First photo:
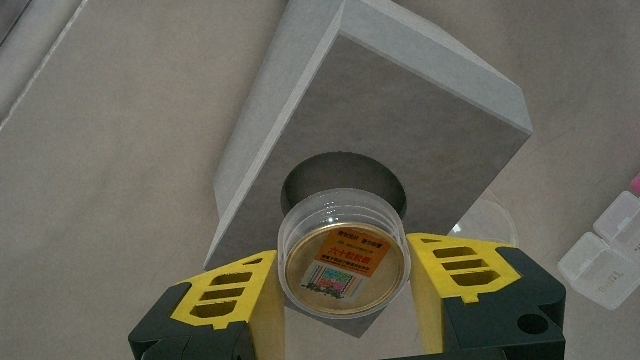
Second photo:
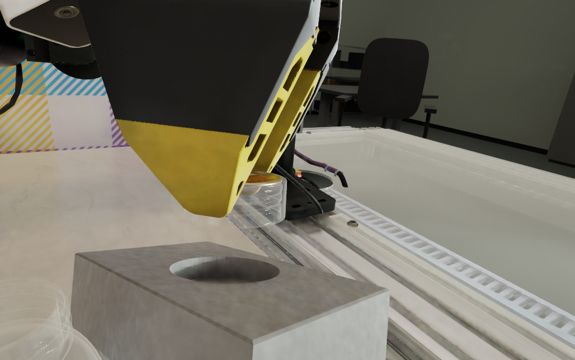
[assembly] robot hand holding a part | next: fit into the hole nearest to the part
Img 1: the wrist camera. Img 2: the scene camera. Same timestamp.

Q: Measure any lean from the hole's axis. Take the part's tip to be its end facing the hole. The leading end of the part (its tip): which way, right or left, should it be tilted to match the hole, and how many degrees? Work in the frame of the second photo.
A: Left, 2°
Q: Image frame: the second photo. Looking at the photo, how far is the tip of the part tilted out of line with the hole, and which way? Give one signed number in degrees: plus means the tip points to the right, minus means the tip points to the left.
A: 2°
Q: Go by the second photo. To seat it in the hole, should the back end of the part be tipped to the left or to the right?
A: right
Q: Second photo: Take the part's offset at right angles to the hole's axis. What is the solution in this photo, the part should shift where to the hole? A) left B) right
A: A
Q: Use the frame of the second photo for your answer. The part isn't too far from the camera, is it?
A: No, it isn't.
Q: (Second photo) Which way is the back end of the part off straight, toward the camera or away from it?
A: Toward the camera, by 10°.
